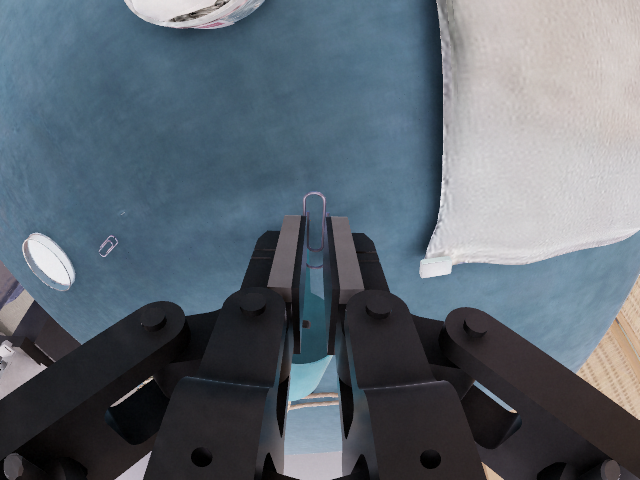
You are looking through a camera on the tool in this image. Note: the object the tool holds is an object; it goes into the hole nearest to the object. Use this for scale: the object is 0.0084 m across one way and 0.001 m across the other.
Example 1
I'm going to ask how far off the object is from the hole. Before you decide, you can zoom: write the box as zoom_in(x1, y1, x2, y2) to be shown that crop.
zoom_in(220, 160, 410, 350)
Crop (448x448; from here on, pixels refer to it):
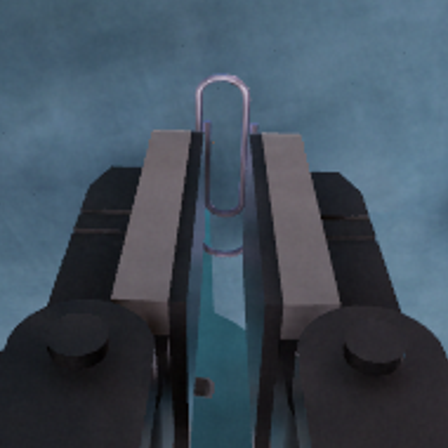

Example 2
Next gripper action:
Swing the object's rear end 12° to the right and 5° nearer to the camera, pivoting on its leading end. Twist it 6° anticlockwise, as seen from its rear end. Shift the object 1.6 mm to the left and 5.8 mm nearer to the camera. Then guide it straight in.

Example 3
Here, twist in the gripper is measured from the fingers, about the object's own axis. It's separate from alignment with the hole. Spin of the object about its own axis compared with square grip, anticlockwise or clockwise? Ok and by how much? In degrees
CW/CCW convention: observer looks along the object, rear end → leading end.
clockwise, 6°

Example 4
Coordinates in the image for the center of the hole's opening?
[177, 383]

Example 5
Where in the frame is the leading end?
[222, 257]

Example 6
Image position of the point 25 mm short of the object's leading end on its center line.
[226, 99]

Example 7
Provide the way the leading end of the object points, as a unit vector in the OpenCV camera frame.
[-0.03, 0.86, 0.50]

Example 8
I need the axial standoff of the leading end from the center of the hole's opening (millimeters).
25.0 mm

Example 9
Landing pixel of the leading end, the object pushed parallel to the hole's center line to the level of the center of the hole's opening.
[193, 360]
